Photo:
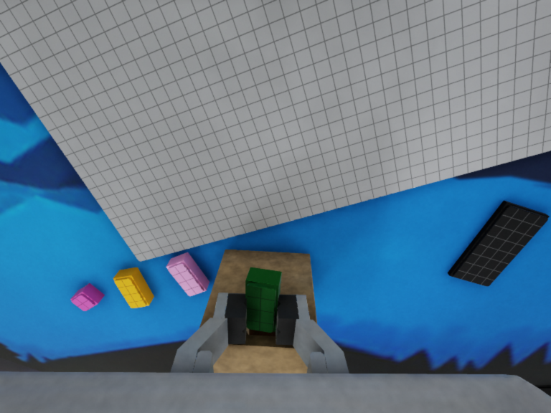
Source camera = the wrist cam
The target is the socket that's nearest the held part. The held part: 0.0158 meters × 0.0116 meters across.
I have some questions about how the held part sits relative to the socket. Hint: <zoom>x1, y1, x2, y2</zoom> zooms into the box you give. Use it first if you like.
<zoom>200, 280, 320, 400</zoom>
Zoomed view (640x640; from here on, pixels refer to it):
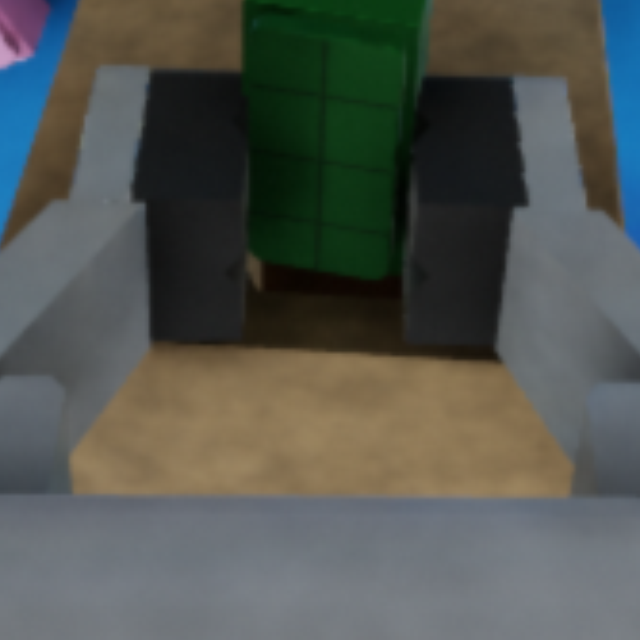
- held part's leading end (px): (328, 231)
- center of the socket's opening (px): (345, 232)
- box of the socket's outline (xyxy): [241, 168, 440, 301]
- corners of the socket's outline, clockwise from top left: (260, 168), (440, 179), (437, 301), (241, 290)
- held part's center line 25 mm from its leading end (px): (336, 40)
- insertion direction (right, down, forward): [-0.04, 0.88, 0.47]
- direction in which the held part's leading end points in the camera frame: [-0.05, 0.88, 0.47]
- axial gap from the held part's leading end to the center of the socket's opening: 0.0032 m
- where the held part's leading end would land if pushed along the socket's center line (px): (328, 254)
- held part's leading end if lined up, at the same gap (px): (346, 209)

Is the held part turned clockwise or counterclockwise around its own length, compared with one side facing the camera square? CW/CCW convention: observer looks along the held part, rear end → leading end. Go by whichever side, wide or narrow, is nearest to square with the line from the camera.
clockwise

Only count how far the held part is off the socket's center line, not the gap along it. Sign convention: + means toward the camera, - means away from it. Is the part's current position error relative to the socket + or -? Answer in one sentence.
The error is +.

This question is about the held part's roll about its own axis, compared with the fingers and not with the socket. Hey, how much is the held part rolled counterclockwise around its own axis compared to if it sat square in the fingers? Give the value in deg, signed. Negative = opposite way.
-11

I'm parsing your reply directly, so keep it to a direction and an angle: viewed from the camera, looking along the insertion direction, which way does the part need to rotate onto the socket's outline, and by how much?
counterclockwise 7°

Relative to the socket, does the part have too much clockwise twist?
Yes.

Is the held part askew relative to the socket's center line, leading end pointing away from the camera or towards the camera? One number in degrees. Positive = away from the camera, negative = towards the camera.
0
